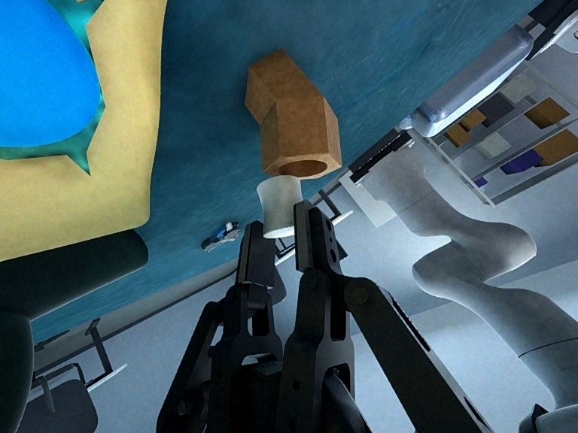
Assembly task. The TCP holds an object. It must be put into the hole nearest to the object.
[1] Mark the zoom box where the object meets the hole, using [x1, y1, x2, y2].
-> [170, 110, 330, 270]
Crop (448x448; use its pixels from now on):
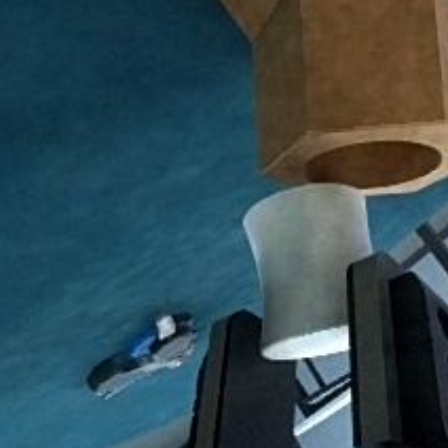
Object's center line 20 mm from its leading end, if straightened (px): (310,299)
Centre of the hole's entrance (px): (371,168)
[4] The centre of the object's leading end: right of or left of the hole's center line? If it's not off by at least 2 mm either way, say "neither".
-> Left
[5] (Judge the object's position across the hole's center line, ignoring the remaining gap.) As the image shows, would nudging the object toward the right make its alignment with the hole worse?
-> No
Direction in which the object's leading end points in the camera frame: [-0.21, -0.95, 0.25]
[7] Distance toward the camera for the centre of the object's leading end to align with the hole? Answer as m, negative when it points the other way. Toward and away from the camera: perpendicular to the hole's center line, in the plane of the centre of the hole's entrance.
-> 0.003
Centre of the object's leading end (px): (305,214)
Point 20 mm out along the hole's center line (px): (378,254)
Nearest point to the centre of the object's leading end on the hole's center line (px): (374,205)
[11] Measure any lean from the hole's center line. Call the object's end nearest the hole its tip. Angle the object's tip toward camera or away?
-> toward
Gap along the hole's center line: 0.009 m
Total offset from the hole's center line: 0.016 m
